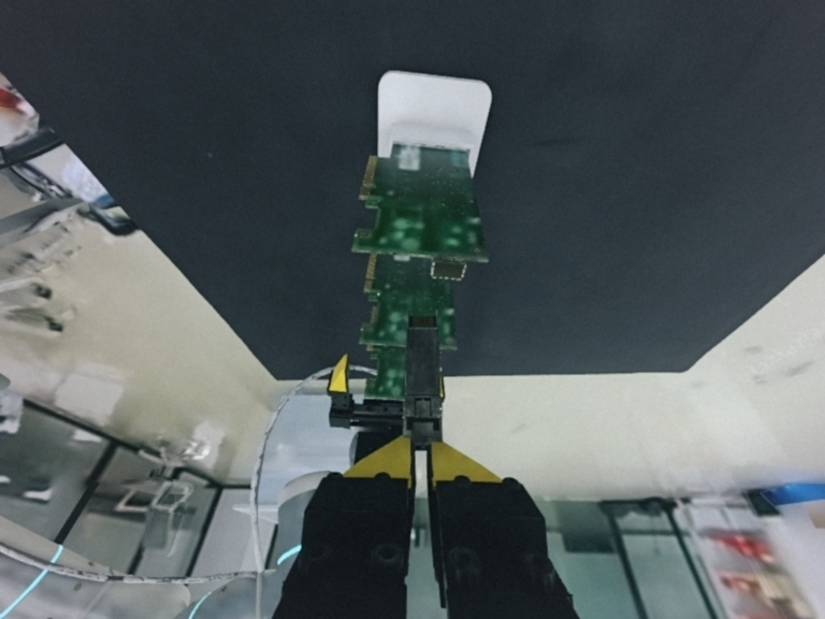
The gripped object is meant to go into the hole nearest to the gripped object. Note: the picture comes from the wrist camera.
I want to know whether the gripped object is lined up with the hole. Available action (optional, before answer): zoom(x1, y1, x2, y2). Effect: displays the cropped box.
zoom(320, 190, 540, 410)
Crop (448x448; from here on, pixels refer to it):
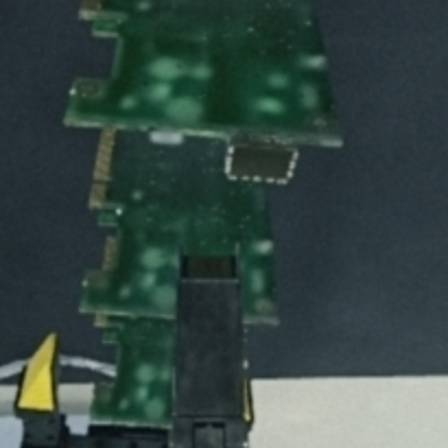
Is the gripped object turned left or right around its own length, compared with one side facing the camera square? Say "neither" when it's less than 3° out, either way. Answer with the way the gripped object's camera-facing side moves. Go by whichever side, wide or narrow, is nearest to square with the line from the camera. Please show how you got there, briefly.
Across its leading end, its midline runs from (178, 252) to (240, 251)
Square to the camera, that would run from (178, 252) to (240, 252)
So it's rolled about 1° left
Answer: neither
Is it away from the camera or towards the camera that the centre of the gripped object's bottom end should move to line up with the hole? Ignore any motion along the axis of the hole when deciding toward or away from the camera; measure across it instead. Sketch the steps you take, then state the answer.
Leading end at (209, 252), hole at (260, 163)
Gap along the axis ≈ 19.9 mm
Pushed straight in, it lands at (210, 189)
Its miss has a component of 23.7 px away from the camera
Scale that way ≈ 3.07 px/mm
Offset = 23.7 / 3.07 = 7.7 mm
Answer: Towards
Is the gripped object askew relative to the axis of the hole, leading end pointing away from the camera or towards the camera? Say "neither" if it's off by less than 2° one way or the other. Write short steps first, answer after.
If it were straight, the gripped object would be seen about 50° from end-on
It's seen about 53° from end-on
Its back end leans 53 - 50 = 3° away from the camera, so its leading end points towards the camera
Answer: Towards
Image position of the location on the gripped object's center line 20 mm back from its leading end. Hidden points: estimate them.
(209, 331)
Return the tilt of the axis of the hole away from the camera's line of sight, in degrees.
42
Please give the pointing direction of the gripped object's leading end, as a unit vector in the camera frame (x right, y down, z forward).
[0.02, -0.79, 0.61]
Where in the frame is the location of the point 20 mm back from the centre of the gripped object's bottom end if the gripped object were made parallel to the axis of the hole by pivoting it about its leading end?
(208, 328)
